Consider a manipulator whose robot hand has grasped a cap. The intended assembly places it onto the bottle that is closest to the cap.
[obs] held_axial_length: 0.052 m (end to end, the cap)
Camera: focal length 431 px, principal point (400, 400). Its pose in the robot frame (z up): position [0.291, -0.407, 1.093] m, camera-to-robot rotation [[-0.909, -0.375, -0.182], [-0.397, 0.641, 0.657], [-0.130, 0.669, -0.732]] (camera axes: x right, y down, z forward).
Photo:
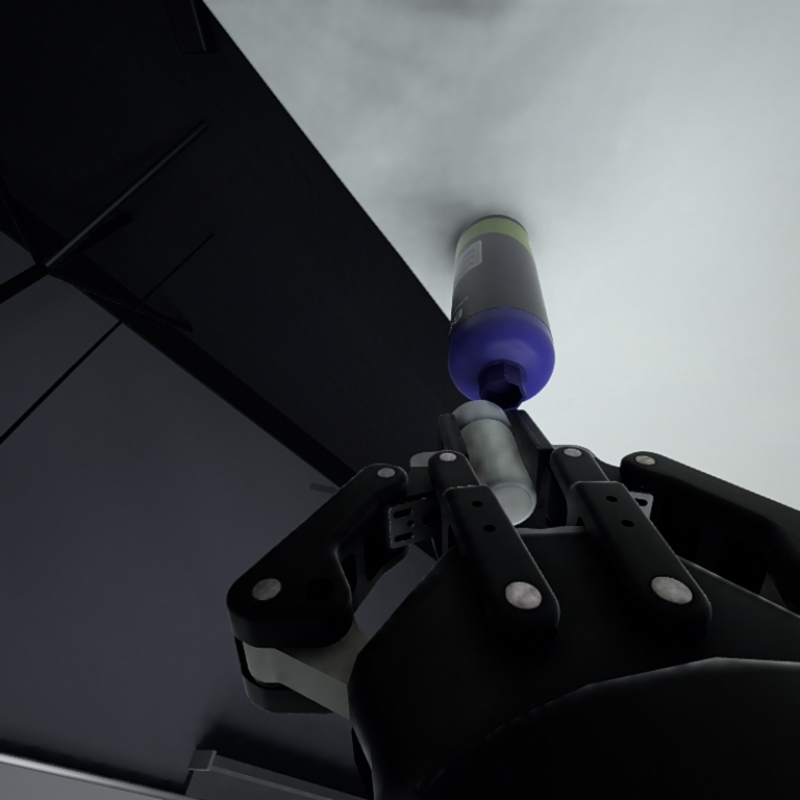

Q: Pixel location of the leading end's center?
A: (476, 427)
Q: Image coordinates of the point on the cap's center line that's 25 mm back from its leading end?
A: (489, 459)
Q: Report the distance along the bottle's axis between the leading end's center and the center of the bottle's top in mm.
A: 15.4 mm
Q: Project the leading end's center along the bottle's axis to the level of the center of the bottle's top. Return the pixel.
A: (476, 401)
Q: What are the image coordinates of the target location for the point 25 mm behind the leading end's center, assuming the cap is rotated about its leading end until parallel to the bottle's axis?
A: (476, 475)
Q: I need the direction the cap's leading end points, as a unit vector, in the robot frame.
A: [0.00, 0.35, -0.94]
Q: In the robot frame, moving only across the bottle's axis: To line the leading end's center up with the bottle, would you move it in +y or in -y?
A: -y
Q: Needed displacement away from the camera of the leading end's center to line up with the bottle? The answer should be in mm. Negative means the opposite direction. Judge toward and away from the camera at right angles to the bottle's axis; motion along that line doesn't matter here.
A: -3.0
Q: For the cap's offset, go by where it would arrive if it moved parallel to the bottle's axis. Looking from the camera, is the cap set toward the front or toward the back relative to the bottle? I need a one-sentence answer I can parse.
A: It is set toward the back.
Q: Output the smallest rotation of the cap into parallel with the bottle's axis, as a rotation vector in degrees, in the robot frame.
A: [-20, 0, 0]
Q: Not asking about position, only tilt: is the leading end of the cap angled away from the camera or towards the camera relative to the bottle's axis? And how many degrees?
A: 17.0° away
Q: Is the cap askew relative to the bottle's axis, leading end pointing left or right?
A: Left
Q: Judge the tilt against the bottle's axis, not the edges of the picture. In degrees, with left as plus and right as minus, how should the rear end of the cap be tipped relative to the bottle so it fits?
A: +11.0°
